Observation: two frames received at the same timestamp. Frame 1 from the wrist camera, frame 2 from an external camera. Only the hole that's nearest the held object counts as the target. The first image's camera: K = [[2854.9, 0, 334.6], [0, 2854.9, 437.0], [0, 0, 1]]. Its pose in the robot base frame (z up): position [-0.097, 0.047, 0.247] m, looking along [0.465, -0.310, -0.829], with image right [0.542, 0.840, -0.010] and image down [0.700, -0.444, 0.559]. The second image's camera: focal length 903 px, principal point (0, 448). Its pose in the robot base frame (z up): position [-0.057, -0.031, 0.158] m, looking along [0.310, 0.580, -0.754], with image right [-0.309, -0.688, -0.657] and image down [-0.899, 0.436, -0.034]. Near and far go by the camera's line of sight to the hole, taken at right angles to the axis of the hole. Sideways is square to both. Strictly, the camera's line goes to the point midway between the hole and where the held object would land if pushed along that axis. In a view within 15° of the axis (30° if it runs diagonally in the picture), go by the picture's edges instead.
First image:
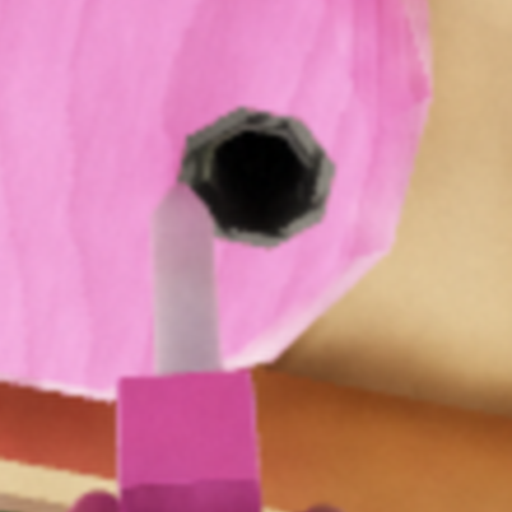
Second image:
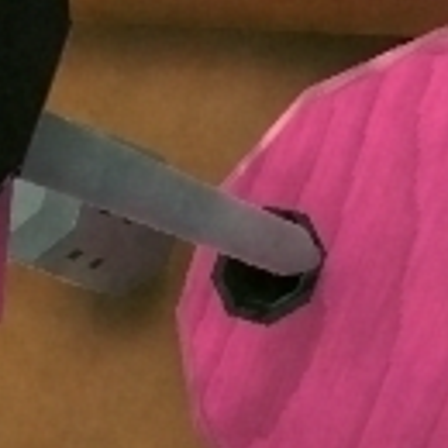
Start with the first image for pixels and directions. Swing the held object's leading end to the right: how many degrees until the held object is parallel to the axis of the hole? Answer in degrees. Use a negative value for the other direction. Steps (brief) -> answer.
Leading end at (179, 193)
30 mm back along its center line: (193, 456)
If it were straight, that would be at (149, 454)
The difference has a component of 43.8 px to the right
At about 17.84 px/mm, that's 43.8 / 17.84 = 2.5 mm
Its rear end leans asin(2.5 / 30) = 5° that way, so its leading end points to the left
=> 5

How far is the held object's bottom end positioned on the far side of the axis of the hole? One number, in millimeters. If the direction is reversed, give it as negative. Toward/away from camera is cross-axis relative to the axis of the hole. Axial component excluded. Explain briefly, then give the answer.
The first image: leading end at (179, 193), hole at (255, 179)
The second image: leading end at (312, 260), hole at (266, 265)
Let g be the gap along the axis, d the offset away from the first image's camera, and s the offset to the right in the first image
s ≈ -4.8 mm
In the first image it looks 1.2 mm out along the axis: 0.48 g + 0.88 d + 0.02 s = 1.2
In the second image it looks -1.9 mm across the axis (down is positive): -0.96 d + 0.27 s = -1.9
Solving: g = 1.5 mm, d = 0.6 mm
=> 0.6
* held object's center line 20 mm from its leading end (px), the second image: (172, 202)
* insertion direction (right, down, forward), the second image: [0.66, 0.03, 0.75]
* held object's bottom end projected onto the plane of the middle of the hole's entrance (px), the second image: (320, 263)
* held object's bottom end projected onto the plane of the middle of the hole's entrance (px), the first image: (181, 180)

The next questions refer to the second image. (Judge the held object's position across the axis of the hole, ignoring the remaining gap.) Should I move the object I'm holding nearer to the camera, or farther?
I should move it farther.

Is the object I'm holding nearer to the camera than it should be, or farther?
It's nearer than it should be.
